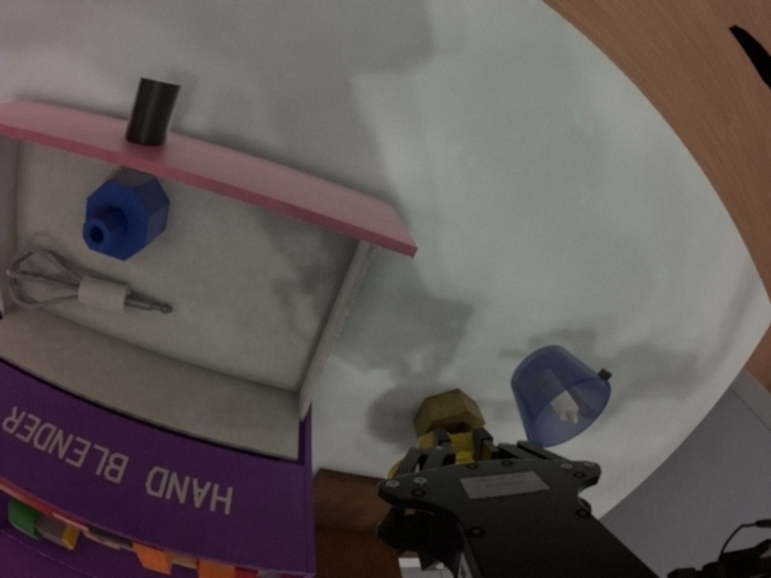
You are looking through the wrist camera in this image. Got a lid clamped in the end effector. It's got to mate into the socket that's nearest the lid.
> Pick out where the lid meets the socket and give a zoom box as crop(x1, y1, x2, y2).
crop(360, 390, 500, 530)
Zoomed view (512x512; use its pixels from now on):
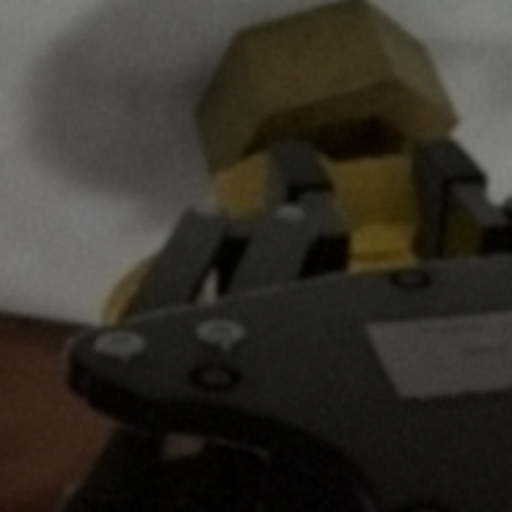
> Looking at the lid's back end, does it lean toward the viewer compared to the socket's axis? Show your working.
If it were straight, the lid would be seen about 55° from end-on
It's seen about 59° from end-on
Its back end leans 59 - 55 = 4° away from the viewer, so its leading end points toward the viewer
Final answer: No
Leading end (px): x=272, y=186
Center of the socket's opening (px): x=340, y=161
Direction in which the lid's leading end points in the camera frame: [-0.10, -0.54, 0.84]
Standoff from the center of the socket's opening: 2.9 mm
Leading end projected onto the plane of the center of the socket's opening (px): x=269, y=174
